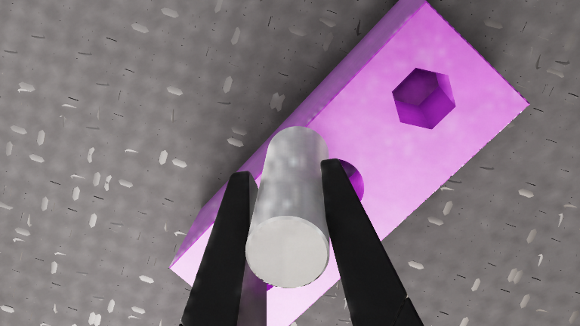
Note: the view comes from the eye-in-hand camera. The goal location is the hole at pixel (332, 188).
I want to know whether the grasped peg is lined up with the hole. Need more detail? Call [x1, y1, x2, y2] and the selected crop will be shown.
[180, 0, 500, 320]
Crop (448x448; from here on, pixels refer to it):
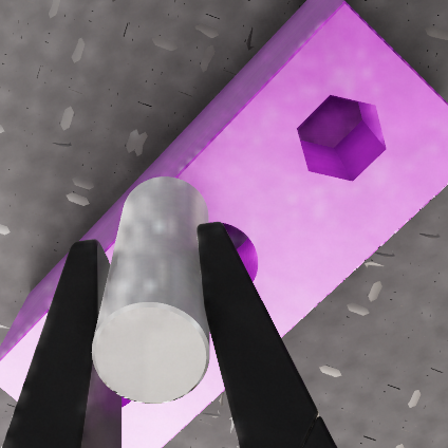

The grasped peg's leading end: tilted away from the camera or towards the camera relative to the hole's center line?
towards

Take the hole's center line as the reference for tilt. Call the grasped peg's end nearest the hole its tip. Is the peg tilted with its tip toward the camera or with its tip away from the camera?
It's tilted 5° with its tip toward the camera.

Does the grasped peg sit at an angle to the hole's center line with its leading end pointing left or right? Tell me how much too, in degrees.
1 degree left

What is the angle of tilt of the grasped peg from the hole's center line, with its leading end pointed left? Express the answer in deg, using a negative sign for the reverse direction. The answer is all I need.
1

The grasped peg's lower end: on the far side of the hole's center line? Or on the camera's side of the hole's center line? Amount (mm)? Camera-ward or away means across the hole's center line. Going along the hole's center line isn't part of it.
12.4 mm to the camera's side
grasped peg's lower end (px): [165, 216]
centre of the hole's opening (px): [214, 263]
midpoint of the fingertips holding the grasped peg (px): [143, 244]
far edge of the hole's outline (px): [210, 303]
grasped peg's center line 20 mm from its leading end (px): [160, 262]
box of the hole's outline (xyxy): [170, 221, 258, 303]
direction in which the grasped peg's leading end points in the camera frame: [0.05, -0.40, 0.92]
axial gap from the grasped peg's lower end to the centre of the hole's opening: 10.7 mm
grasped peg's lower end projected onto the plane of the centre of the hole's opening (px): [168, 200]
